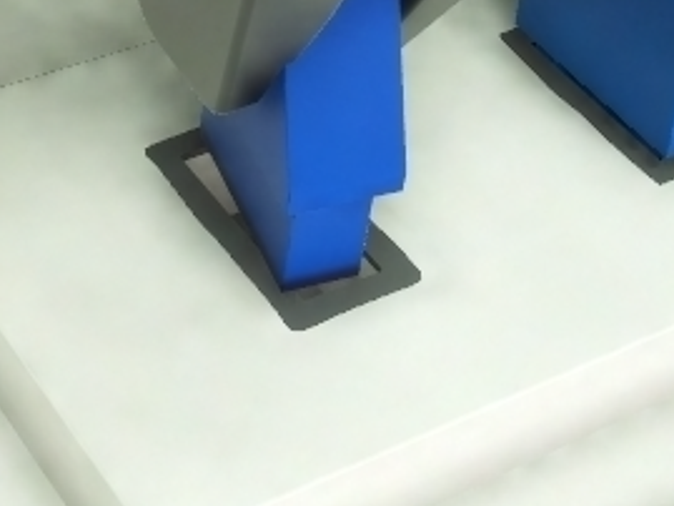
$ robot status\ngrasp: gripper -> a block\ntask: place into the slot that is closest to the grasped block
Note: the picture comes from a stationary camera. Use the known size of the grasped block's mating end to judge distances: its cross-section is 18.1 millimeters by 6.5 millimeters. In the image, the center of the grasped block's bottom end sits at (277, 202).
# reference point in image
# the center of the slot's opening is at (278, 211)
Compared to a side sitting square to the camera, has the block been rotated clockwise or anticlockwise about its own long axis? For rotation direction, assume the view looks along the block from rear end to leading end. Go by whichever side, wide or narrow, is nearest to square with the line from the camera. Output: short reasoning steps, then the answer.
Across its leading end, its midline runs from (238, 210) to (314, 194)
Square to the camera, that would run from (236, 196) to (317, 207)
So it's rolled about 28° anticlockwise
Answer: anticlockwise
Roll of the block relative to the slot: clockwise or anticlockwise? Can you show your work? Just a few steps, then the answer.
Across its leading end, its midline runs from (238, 210) to (314, 194)
Matched to the slot, that would run from (241, 214) to (311, 189)
So it's rolled about 9° clockwise
Answer: clockwise
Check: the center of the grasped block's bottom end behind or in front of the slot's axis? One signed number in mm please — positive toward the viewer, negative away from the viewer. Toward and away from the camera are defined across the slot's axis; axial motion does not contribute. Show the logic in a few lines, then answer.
Leading end at (277, 202), slot at (278, 211)
Gap along the axis ≈ 1.2 mm
Pushed straight in, it lands at (276, 213)
Its miss has a component of 1.6 px toward the viewer
Scale that way ≈ 8.35 px/mm
Offset = 1.6 / 8.35 = 0.2 mm
Answer: +0.2
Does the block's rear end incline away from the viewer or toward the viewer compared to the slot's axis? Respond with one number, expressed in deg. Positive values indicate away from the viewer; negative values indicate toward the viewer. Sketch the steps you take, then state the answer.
If it were straight, the block would be seen about 49° from end-on
It's seen about 45° from end-on
Its rear end leans 49 - 45 = 4° toward the viewer, so its leading end points away from the viewer
Answer: -4
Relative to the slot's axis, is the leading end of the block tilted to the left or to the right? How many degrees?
left, 2 degrees
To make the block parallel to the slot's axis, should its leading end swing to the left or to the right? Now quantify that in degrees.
right, 2 degrees
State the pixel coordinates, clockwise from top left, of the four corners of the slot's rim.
(177, 155), (256, 129), (384, 270), (302, 302)
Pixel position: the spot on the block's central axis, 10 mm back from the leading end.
(290, 109)
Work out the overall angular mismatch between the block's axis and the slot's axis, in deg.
5 degrees
